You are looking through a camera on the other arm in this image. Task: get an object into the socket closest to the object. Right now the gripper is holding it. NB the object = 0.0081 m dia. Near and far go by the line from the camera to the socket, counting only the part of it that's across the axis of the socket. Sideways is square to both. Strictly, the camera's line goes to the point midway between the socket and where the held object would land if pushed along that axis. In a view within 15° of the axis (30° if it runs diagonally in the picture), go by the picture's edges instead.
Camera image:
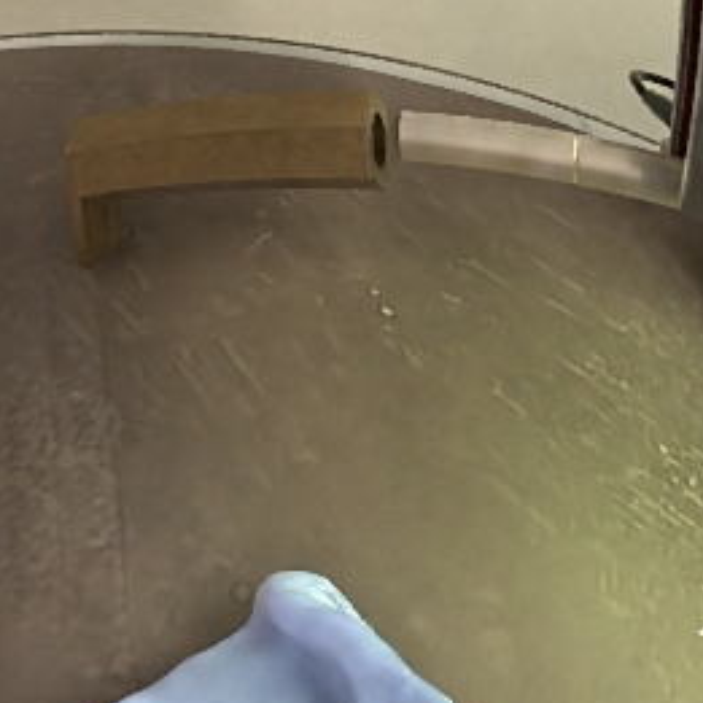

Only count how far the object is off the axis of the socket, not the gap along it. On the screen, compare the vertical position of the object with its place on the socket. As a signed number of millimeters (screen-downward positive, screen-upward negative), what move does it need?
+1.1 mm
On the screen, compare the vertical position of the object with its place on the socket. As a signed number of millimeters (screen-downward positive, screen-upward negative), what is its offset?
-1.1 mm
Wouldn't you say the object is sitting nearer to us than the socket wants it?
Yes
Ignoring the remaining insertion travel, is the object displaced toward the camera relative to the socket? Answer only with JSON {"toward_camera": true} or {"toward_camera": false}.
{"toward_camera": true}
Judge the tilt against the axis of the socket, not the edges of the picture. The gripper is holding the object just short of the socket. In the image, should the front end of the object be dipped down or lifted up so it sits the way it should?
down
